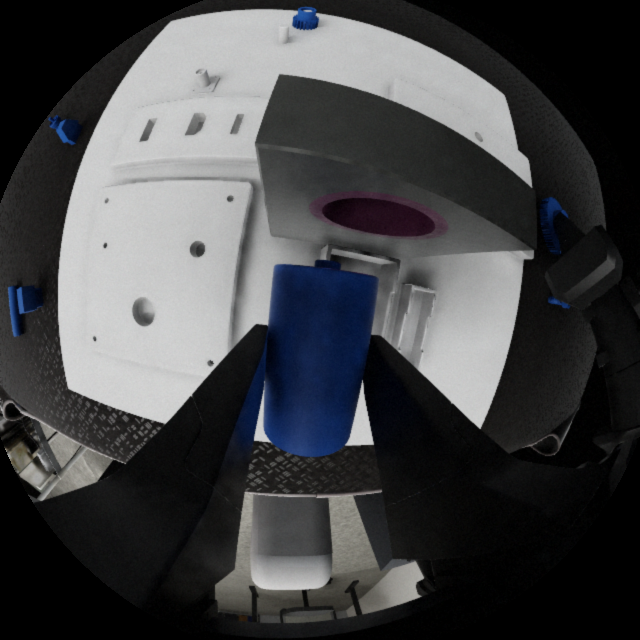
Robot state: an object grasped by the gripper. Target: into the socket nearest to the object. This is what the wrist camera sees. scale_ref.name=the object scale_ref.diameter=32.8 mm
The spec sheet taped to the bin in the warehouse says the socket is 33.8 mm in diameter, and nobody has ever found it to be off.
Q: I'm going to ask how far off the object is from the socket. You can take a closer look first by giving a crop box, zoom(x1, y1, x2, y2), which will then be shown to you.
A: zoom(160, 120, 480, 440)
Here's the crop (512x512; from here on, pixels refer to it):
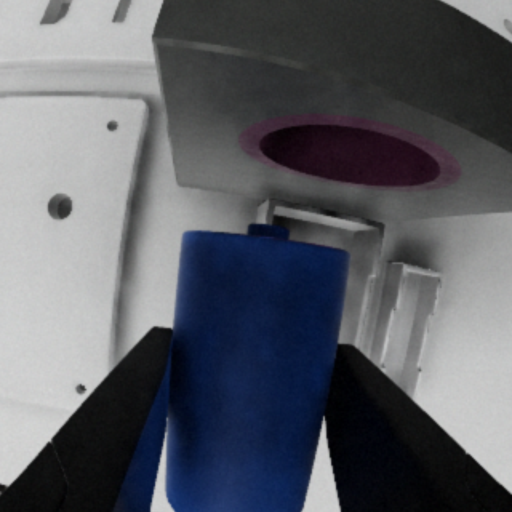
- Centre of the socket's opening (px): [349, 161]
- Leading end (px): [269, 226]
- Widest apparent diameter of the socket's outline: 183 px
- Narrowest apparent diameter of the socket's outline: 55 px
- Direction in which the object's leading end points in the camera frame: [0.12, -0.98, -0.18]
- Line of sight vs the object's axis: 86°
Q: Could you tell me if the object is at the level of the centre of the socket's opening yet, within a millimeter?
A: No
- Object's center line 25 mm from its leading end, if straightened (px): [249, 351]
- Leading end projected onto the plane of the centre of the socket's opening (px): [279, 156]
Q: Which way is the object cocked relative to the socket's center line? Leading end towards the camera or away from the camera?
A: Towards
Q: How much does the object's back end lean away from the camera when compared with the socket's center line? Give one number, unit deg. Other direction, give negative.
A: 2
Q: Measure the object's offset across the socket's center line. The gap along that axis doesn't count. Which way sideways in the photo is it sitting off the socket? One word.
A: left
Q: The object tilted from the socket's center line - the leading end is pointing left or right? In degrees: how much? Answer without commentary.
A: 1° left
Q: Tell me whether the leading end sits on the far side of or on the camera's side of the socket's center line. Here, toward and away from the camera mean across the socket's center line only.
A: Far side
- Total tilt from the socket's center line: 2°
